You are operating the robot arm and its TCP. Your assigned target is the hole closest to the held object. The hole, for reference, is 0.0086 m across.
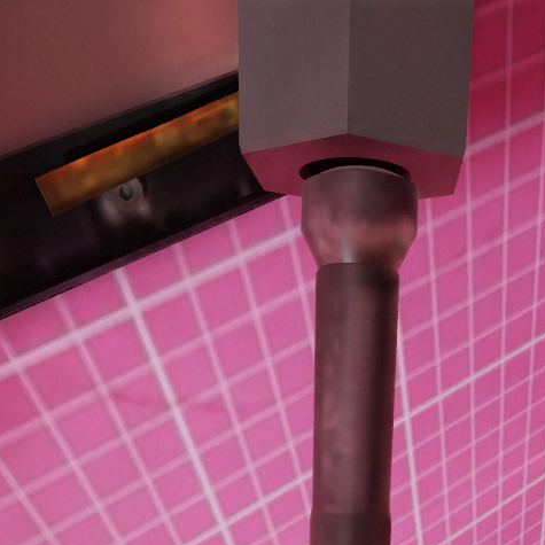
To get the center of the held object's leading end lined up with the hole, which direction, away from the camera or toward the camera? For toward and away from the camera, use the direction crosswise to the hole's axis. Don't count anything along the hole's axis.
Away
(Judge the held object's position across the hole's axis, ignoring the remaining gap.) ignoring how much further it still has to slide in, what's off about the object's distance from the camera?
it's too close
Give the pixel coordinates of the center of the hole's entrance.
(355, 175)
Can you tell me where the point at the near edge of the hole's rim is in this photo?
(355, 157)
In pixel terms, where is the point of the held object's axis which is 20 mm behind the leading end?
(351, 488)
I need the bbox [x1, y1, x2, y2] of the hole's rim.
[298, 157, 411, 191]
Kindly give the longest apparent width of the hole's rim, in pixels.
113 px
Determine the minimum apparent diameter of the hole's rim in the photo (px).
34 px
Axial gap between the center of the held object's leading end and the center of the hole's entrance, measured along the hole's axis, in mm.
3 mm
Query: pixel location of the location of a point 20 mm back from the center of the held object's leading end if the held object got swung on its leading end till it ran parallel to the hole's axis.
(352, 488)
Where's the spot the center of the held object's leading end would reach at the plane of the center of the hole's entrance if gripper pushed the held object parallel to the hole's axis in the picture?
(361, 132)
